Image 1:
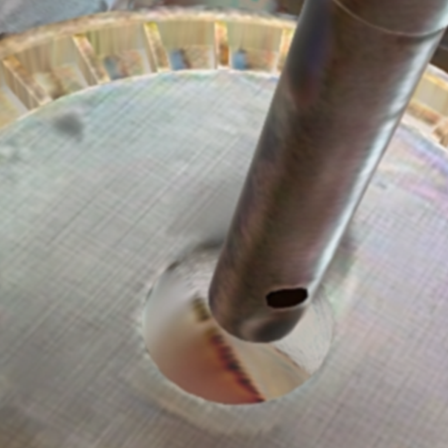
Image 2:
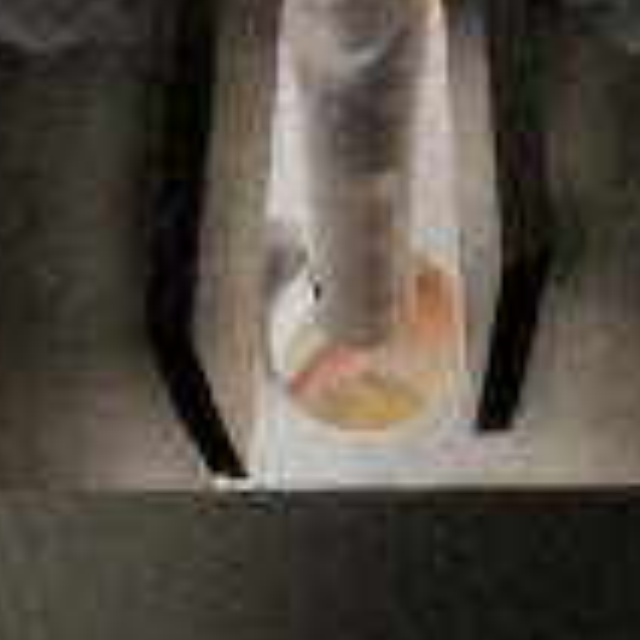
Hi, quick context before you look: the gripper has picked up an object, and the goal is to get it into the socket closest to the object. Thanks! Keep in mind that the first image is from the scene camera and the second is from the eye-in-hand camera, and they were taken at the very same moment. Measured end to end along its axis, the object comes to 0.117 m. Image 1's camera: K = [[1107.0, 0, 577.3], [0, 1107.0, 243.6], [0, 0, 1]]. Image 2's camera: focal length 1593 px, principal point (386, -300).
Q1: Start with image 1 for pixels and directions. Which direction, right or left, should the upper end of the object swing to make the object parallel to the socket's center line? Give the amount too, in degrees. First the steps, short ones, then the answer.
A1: Leading end at (257, 301)
50 mm back along its center line: (344, 90)
If it were straight, that would be at (287, 77)
The difference has a component of 57.9 px right
At about 9.36 px/mm, that's 57.9 / 9.36 = 6.2 mm
Its upper end leans asin(6.2 / 50) = 7° that way, so its leading end points left
Answer: 7° left
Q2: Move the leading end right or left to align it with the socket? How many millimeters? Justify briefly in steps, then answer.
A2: Leading end at (257, 301), socket at (240, 320)
Gap along the axis ≈ 5.6 mm
Pushed straight in, it lands at (254, 319)
Its miss has a component of 14.1 px right
Scale that way ≈ 6.99 px/mm
Offset = 14.1 / 6.99 = 2.0 mm
Answer: 2.0 mm left
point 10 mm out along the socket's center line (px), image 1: (244, 286)
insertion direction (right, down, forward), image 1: [-0.30, 0.53, 0.79]
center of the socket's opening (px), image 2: (365, 328)
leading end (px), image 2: (363, 303)
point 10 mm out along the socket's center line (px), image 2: (364, 309)
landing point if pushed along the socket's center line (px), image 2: (363, 313)
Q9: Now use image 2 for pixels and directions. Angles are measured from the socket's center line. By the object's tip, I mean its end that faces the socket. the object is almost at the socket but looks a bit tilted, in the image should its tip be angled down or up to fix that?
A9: its tip should be angled up.
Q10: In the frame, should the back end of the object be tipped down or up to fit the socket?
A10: down
